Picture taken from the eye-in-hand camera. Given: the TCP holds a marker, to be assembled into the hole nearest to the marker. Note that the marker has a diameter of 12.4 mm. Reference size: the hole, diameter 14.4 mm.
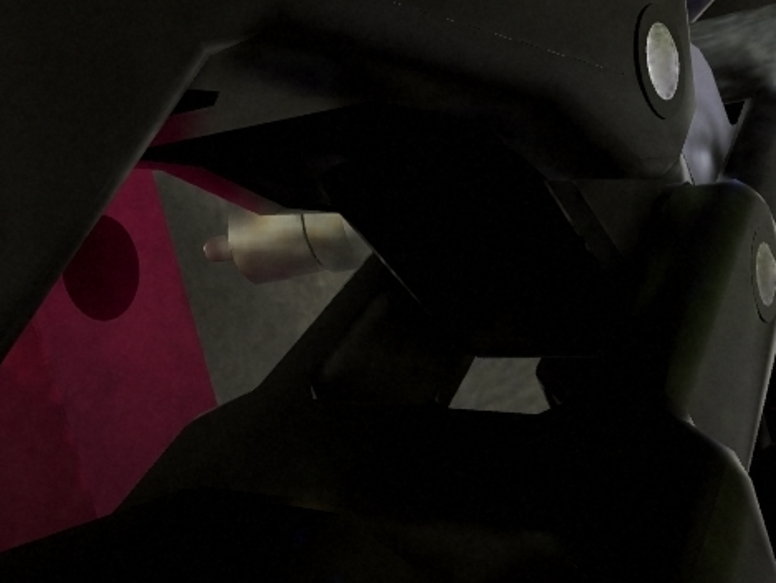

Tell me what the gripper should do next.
Tilt the marker's rear end 3.8 deg down in the image and 3.9 deg closer to the camera, pivoting on its leading end. Shift the marker 7.4 mm closer to the camera. Then guide it straight in.

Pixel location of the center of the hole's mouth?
(102, 267)

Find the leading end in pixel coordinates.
(206, 251)

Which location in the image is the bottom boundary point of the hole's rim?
(109, 320)

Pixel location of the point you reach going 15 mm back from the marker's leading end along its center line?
(301, 230)

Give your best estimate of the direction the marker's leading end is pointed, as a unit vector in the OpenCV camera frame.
[-0.87, 0.20, 0.46]

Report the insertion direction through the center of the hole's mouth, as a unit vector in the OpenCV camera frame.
[-0.84, 0.13, 0.52]

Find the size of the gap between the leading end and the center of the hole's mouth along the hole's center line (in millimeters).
12.0 mm

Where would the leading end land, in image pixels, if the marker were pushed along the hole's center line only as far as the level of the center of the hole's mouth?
(140, 261)

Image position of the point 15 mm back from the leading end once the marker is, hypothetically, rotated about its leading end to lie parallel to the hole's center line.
(299, 238)

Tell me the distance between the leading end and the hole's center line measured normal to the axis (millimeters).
7.4 mm
